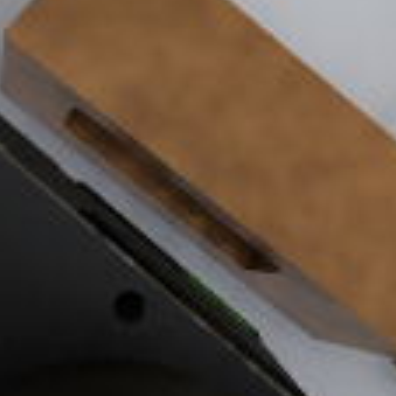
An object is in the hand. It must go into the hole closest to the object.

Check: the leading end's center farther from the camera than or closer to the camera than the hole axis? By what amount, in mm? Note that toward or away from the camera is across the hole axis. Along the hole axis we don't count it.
Can't tell exactly from this view: somewhere between 12.0 mm closer and 6.0 mm farther. I'd look again from closer, or from another side.
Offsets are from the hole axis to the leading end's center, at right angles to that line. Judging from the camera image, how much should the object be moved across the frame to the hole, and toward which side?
9.5 mm toward the left
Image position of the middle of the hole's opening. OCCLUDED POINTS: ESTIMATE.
(168, 194)
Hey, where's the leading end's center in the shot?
(164, 257)
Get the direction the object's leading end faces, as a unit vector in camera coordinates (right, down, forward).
[0.62, -0.73, 0.29]
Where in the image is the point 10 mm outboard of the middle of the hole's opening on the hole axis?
(149, 221)
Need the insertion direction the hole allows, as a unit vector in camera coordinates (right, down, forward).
[0.58, -0.76, 0.29]
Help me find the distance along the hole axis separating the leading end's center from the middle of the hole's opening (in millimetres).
15.4
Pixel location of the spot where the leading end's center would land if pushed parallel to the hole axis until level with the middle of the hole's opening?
(192, 215)
